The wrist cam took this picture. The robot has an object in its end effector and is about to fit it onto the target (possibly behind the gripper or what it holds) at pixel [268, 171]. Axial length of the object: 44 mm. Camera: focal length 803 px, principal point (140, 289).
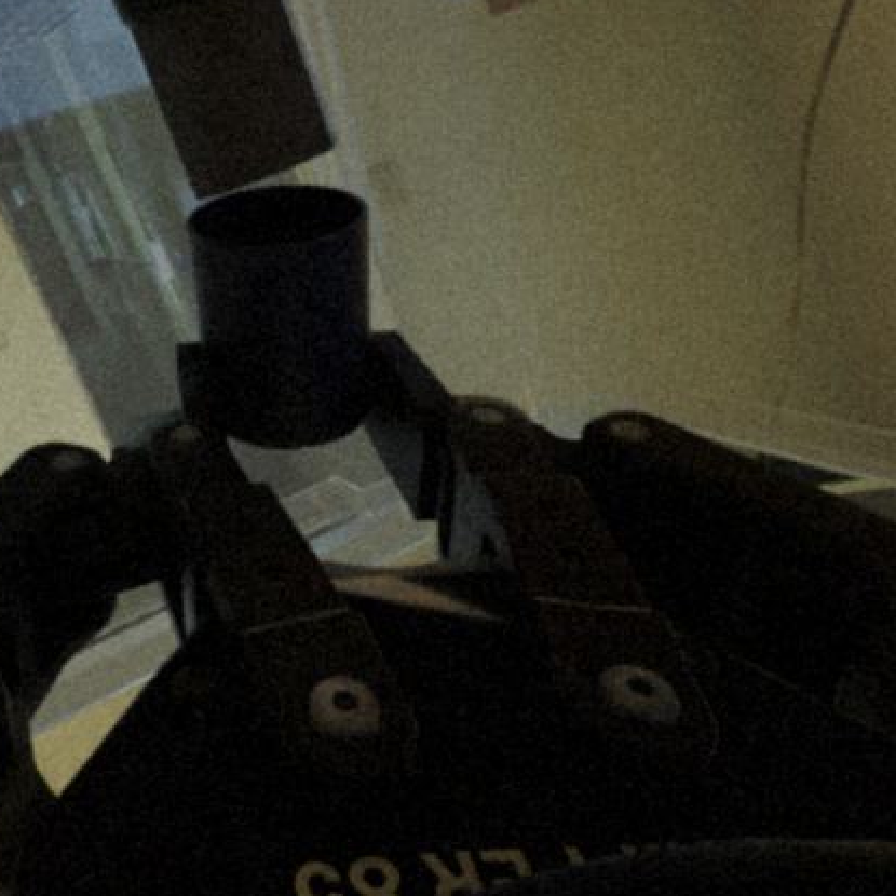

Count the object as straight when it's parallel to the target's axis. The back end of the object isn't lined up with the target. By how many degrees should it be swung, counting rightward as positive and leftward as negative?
+15°
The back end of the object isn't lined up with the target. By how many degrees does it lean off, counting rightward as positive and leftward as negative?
-15°
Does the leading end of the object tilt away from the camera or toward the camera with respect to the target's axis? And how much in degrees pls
13° toward
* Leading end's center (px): (274, 213)
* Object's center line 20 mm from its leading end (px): (281, 306)
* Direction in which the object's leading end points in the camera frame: [-0.14, -0.90, -0.41]
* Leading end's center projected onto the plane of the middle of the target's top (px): (260, 174)
